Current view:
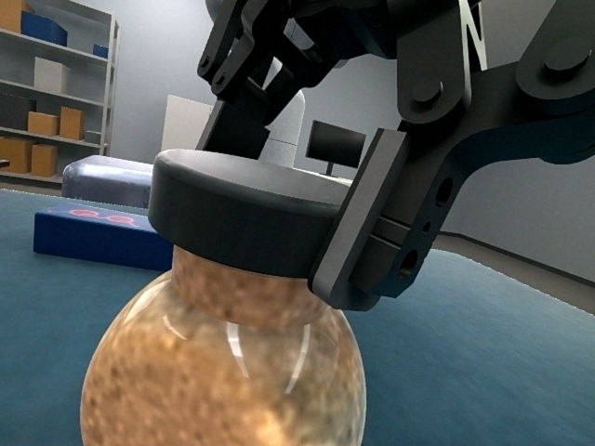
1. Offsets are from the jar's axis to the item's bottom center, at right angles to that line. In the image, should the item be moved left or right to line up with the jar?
Right

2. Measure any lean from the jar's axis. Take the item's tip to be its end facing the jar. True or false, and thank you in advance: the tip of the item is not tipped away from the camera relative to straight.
False

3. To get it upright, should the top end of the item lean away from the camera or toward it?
away

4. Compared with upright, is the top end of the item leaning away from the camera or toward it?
toward

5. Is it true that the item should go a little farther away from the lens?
Yes

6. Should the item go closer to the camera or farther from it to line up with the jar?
Farther

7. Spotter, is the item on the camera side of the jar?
Yes
